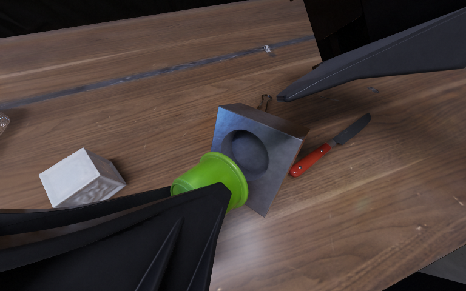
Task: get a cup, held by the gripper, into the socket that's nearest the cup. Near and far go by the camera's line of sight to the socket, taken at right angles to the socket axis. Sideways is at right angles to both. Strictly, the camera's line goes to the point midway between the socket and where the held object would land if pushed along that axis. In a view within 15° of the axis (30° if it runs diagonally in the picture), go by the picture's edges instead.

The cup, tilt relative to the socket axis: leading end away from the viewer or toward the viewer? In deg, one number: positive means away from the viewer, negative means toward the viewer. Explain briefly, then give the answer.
If it were straight, the cup would be seen about 48° from end-on
It's seen about 55° from end-on
Its back end leans 55 - 48 = 7° away from the viewer, so its leading end points toward the viewer
Answer: -7
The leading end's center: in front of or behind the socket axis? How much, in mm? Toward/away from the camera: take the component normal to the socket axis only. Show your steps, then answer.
Leading end at (222, 179), socket at (242, 156)
Gap along the axis ≈ 32.7 mm
Pushed straight in, it lands at (242, 164)
Its miss has a component of 5.0 px away from the viewer
Scale that way ≈ 0.81 px/mm
Offset = 5.0 / 0.81 = 6.2 mm
Answer: behind, 6.2 mm
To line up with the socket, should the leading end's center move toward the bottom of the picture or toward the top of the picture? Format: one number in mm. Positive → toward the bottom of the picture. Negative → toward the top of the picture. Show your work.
Leading end at (222, 179), socket at (242, 156)
Gap along the axis ≈ 32.7 mm
Pushed straight in, it lands at (242, 164)
Its miss has a component of 6.2 px toward the bottom of the picture
Scale that way ≈ 1.03 px/mm
Offset = 6.2 / 1.03 = 6.0 mm
Answer: -6.0
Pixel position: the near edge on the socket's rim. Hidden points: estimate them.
(261, 141)
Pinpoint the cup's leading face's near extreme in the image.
(239, 167)
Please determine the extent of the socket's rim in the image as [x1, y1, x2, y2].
[220, 129, 268, 180]
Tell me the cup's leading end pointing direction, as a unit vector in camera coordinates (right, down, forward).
[0.60, -0.36, 0.72]
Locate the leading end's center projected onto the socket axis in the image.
(222, 170)
